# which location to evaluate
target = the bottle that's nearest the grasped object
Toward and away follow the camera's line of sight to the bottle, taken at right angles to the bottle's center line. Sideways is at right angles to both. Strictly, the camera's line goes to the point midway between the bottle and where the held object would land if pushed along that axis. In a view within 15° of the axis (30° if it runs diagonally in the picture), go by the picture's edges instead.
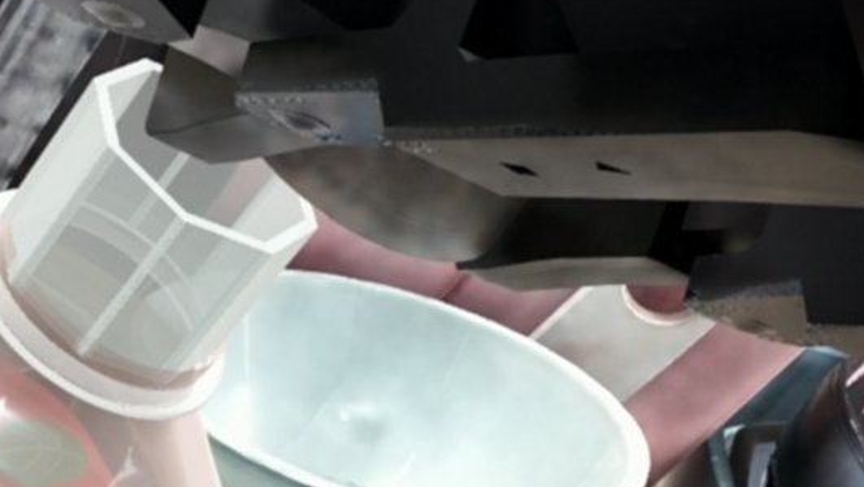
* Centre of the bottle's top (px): (207, 152)
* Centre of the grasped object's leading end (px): (364, 150)
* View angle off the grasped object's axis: 64°
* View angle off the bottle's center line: 62°
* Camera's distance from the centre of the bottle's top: 20.5 cm
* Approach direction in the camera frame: [-0.50, 0.58, 0.64]
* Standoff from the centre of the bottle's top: 7.0 mm
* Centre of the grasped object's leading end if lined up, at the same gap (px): (247, 101)
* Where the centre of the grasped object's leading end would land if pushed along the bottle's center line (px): (323, 199)
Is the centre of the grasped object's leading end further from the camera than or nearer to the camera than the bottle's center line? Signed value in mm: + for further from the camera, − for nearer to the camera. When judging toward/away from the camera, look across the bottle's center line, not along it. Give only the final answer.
8.1
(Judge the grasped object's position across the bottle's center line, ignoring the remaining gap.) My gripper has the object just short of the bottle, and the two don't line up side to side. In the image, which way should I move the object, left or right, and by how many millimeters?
Left, 12.2 mm
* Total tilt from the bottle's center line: 4°
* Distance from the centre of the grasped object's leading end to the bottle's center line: 14.6 mm
